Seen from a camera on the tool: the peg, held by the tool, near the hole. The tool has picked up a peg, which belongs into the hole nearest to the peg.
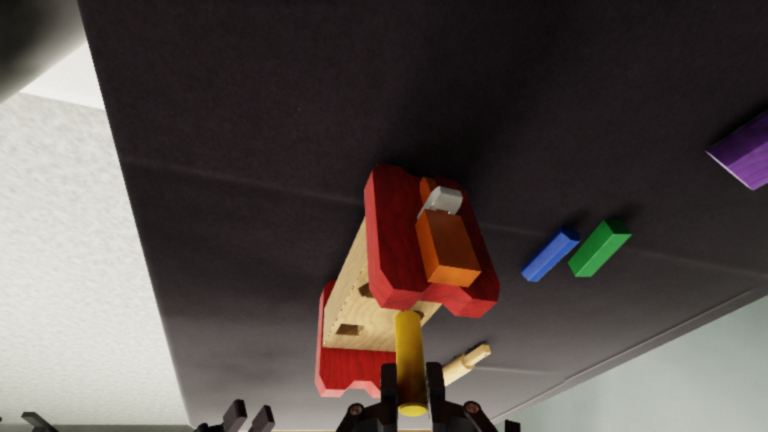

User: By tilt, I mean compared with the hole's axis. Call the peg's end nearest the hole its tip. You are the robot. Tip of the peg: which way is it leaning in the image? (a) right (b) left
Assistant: a
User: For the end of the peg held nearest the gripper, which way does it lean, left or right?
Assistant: left
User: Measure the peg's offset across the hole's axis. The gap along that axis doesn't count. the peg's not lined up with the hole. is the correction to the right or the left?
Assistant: to the right
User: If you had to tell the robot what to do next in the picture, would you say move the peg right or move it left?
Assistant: I'd say move it right.
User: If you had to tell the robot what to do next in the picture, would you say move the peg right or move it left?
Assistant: I'd say move it right.
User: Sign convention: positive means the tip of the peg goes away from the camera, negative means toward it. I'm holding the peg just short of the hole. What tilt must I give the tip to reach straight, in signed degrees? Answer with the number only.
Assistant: -7
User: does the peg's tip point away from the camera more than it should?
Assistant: yes
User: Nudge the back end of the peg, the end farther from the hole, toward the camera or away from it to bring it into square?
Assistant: Away from it
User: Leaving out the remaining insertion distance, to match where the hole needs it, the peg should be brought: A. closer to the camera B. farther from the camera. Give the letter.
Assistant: B
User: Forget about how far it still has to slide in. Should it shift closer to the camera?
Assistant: No
